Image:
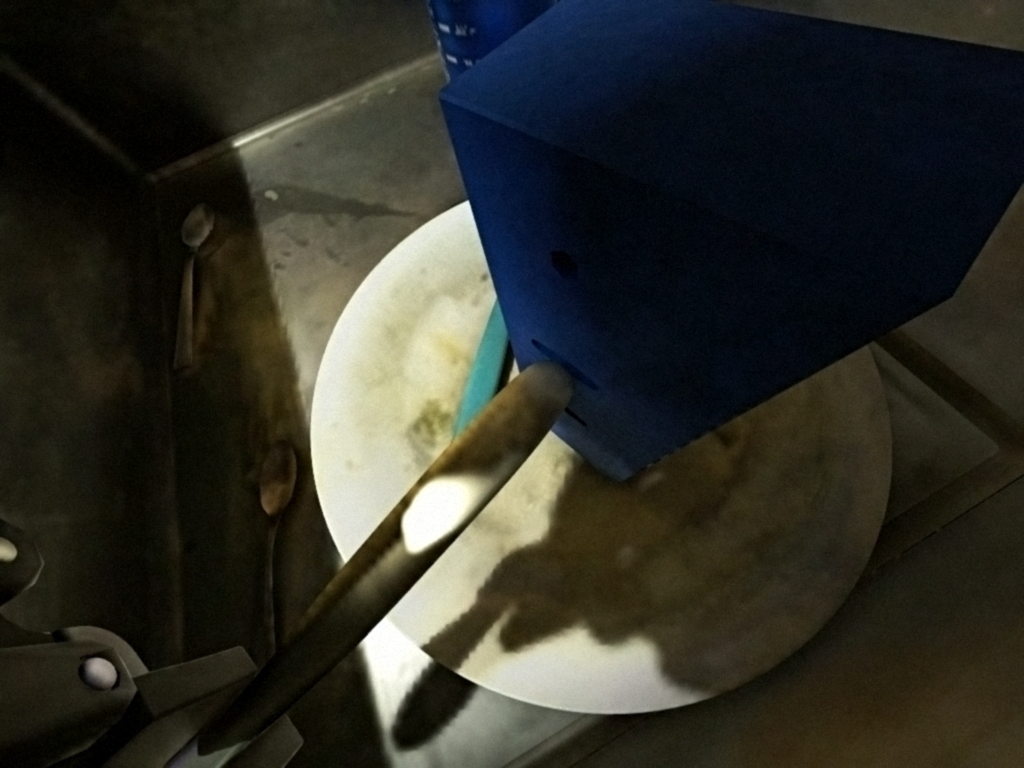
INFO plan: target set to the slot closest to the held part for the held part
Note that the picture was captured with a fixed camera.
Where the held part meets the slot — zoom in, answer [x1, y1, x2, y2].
[340, 310, 660, 630]
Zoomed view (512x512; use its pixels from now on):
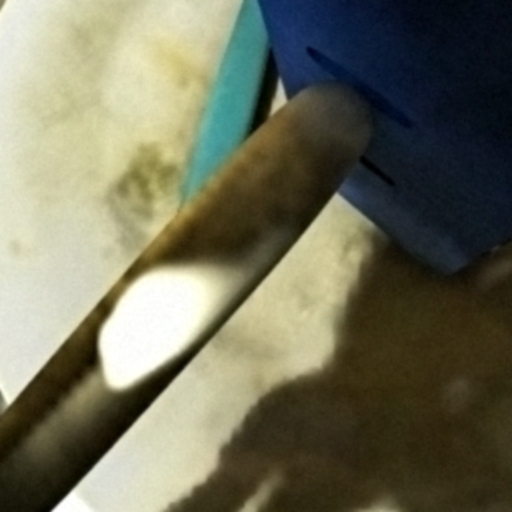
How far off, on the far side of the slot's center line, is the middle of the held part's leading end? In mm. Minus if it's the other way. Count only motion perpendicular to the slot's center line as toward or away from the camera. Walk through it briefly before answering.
Leading end at (357, 91), slot at (357, 86)
Gap along the axis ≈ 0.6 mm
Pushed straight in, it lands at (359, 88)
Its miss has a component of 0.4 px towards the camera
Scale that way ≈ 2.2 px/mm
Offset = 0.4 / 2.2 = 0.2 mm
=> -0.2
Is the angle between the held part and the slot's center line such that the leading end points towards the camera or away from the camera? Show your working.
Leading end at (357, 91)
50 mm back along its center line: (131, 340)
If it were straight, that would be at (122, 346)
The difference has a component of 9.6 px away from the camera
At about 2.29 px/mm, that's 9.6 / 2.29 = 4.2 mm
Its back end leans asin(4.2 / 50) = 5° that way, so its leading end points towards the camera
=> towards
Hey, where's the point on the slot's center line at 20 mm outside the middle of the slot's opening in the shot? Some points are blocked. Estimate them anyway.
(270, 180)
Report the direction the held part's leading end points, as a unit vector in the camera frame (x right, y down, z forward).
[0.67, -0.73, 0.11]
